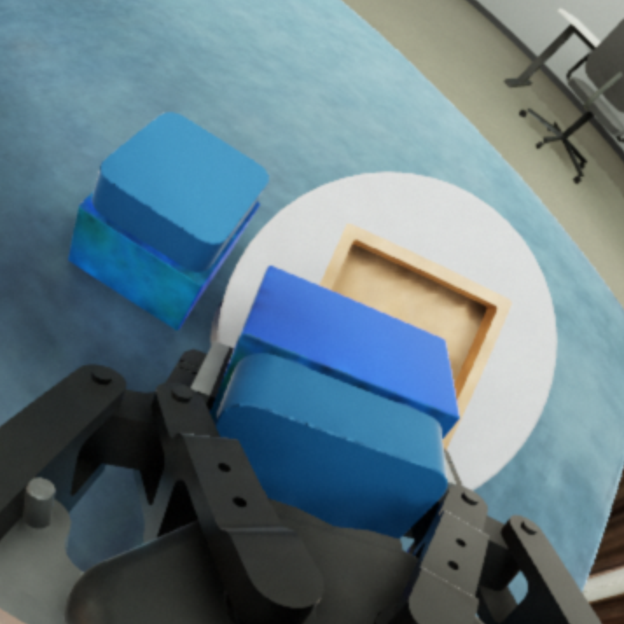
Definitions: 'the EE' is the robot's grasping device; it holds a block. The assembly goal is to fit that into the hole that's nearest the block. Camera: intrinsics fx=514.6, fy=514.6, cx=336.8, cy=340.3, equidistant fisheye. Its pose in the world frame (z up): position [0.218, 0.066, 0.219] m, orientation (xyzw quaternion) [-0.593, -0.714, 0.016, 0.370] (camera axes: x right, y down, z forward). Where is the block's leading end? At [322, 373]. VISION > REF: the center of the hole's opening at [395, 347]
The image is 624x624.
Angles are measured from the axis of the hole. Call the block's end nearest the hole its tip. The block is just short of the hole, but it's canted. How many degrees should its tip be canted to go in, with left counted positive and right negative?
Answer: +6°
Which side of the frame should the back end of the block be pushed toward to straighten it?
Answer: Right
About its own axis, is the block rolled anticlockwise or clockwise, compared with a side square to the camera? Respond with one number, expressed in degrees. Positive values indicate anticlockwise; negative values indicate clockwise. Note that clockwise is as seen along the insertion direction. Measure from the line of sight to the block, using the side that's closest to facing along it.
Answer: -17
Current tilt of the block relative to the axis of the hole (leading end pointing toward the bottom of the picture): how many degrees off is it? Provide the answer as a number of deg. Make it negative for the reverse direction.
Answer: -31
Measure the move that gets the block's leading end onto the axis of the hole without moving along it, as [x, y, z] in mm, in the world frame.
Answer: [-7.0, 22.7, 17.3]
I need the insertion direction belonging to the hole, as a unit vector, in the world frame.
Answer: [-0.60, 0.36, -0.72]
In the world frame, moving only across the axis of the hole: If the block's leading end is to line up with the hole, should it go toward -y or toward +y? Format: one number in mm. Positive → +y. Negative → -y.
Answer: 22.7
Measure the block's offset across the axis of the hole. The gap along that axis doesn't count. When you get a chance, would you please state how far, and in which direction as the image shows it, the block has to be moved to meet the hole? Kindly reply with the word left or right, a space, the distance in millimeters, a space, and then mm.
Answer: right 28.6 mm
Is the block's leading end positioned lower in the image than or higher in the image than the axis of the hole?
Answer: lower
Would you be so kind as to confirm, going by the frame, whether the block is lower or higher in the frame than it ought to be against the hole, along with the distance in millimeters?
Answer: Lower, 7.1 mm
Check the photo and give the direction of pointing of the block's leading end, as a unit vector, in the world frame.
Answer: [-0.93, 0.23, -0.30]
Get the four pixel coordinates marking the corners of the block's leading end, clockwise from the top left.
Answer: [268, 263], [447, 340], [363, 456], [212, 401]
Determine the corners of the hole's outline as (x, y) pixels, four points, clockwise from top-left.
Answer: [354, 238], [498, 307], [433, 451], [287, 389]
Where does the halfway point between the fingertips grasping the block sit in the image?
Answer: [314, 410]
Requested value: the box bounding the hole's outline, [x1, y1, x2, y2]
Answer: [287, 238, 498, 451]
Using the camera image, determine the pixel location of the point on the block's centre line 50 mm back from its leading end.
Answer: [306, 487]
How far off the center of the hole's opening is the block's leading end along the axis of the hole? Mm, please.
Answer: Unclear when looking along the axis: about 13 to 34 mm. A look from the side would settle it.
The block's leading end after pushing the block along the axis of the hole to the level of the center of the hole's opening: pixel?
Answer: [321, 366]
